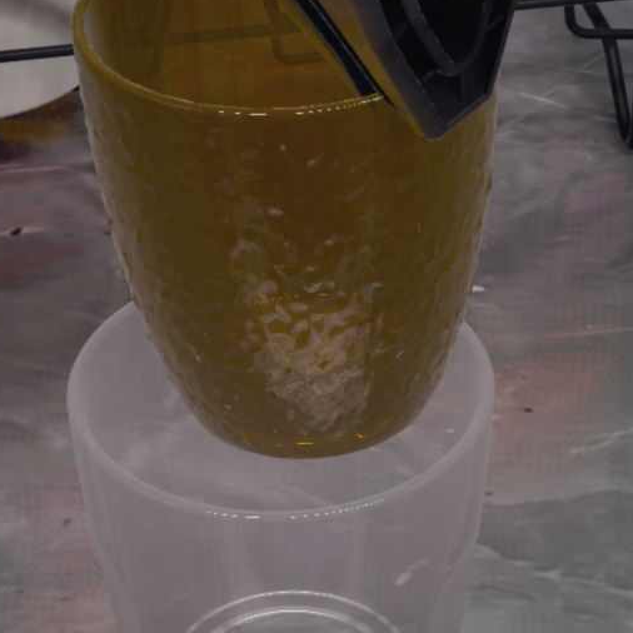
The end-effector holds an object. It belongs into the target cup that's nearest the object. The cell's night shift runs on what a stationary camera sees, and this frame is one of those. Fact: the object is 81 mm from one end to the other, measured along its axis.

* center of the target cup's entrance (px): (280, 379)
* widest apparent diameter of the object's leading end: 257 px
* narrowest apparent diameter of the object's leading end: 156 px
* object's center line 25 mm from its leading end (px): (302, 272)
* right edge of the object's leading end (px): (438, 373)
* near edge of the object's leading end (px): (313, 462)
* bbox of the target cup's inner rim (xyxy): [80, 267, 480, 508]
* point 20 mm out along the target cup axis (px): (277, 295)
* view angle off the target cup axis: 53°
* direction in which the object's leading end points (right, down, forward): [0.06, 0.82, 0.57]
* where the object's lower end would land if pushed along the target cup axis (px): (310, 419)
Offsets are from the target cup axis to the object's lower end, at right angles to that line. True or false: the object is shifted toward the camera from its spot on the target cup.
True
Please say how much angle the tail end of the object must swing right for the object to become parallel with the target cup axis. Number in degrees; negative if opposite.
+2
